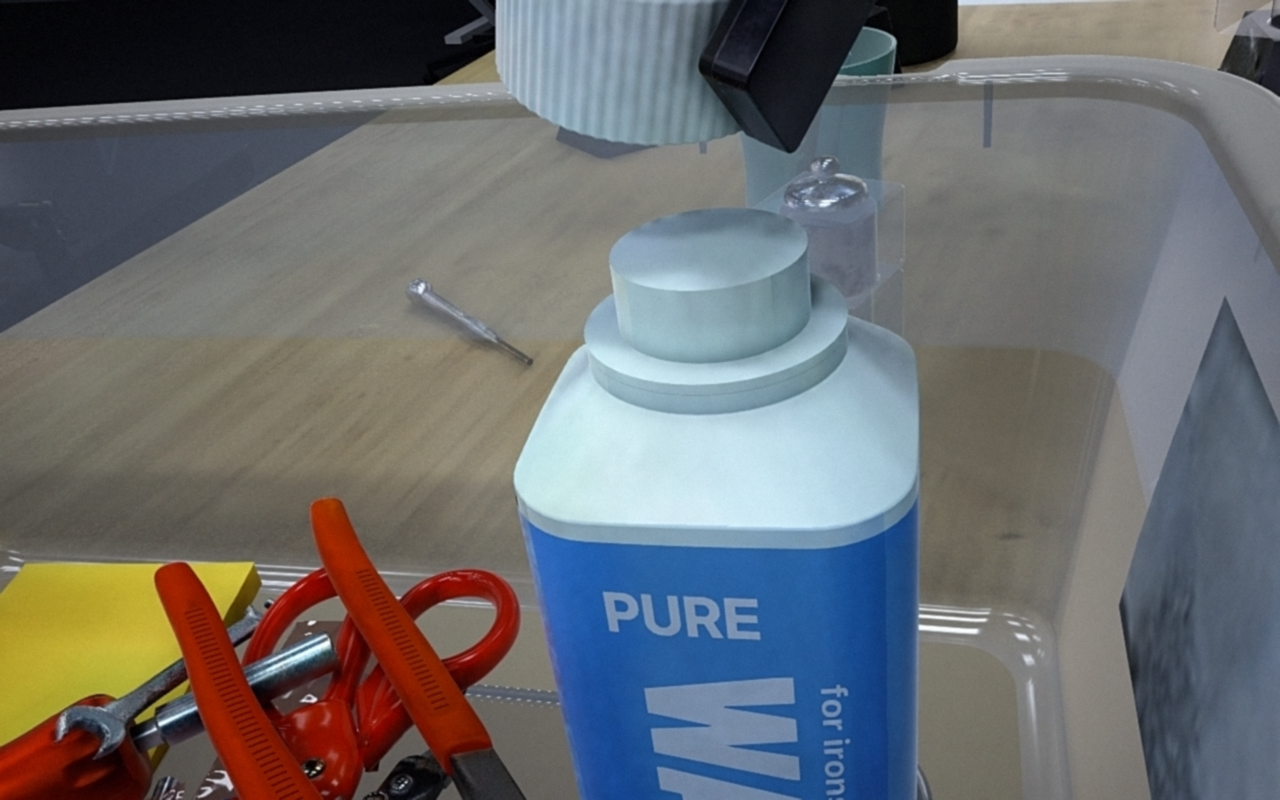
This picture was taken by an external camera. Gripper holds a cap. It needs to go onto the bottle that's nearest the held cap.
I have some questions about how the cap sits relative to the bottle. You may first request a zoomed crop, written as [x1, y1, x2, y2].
[370, 0, 900, 530]
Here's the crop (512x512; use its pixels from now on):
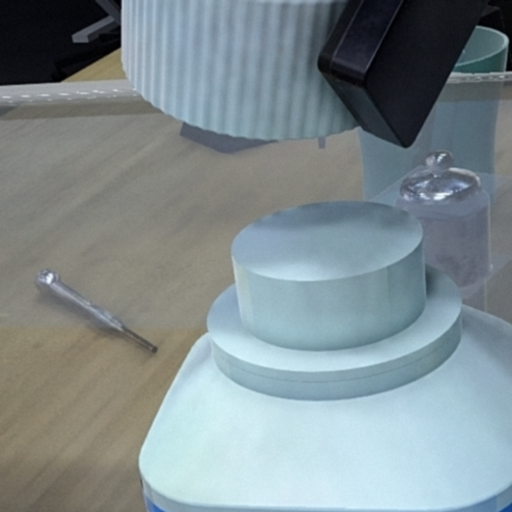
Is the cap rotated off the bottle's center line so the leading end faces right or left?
Left
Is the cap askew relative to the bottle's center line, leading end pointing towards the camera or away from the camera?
Away
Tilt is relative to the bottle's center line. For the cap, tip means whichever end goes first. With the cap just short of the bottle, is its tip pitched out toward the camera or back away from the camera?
Back away from the camera
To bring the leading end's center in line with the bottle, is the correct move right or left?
Right
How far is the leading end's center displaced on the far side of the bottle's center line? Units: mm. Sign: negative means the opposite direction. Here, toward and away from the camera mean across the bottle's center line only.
12.3
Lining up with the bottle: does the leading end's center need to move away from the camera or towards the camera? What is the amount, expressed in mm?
Towards, 12.3 mm
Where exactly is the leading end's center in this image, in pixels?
(262,65)
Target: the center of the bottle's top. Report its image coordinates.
(326,237)
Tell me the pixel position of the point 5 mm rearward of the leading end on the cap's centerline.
(265,33)
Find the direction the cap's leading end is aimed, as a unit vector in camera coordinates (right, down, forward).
[-0.08, 0.71, 0.70]
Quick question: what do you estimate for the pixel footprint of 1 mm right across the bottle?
6.9
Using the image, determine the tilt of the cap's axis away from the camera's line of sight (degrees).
61.5 deg
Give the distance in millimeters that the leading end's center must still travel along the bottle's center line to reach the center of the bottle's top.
22.7 mm
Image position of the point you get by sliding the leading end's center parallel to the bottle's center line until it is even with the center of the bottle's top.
(279,211)
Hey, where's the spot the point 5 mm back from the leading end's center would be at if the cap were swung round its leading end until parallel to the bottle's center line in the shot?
(258,30)
